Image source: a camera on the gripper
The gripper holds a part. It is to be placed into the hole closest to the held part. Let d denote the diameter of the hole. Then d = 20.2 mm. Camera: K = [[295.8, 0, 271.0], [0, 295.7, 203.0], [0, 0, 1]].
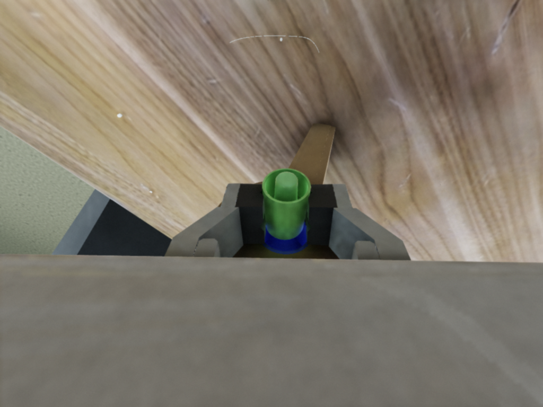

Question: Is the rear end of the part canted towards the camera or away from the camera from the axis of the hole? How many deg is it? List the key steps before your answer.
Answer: If it were straight, the part would be seen about 40° from end-on
It's seen about 36° from end-on
Its rear end leans 40 - 36 = 4° towards the camera, so its leading end points away from the camera
=> 4° towards
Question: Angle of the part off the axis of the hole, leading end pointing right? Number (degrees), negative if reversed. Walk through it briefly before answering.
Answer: Leading end at [284, 224]
20 mm back along its center line: [286, 192]
If it were straight, that would be at [287, 189]
The difference has a component of 1.1 px left
At about 2.73 px/mm, that's 1.1 / 2.73 = 0.4 mm
Its rear end leans asin(0.4 / 20) = 1° that way, so its leading end points right
=> 1
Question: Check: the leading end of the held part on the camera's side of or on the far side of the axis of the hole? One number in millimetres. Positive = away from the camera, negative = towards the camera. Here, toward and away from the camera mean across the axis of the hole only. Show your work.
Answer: Leading end at [284, 224], hole at [284, 230]
Gap along the axis ≈ 1.4 mm
Pushed straight in, it lands at [284, 226]
Its miss has a component of 4.5 px away from the camera
Scale that way ≈ 1.86 px/mm
Offset = 4.5 / 1.86 = 2.4 mm
=> 2.4
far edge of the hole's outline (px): [286, 213]
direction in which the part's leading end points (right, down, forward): [0.00, 0.64, 0.77]
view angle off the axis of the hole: 39°
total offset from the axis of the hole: 2.5 mm
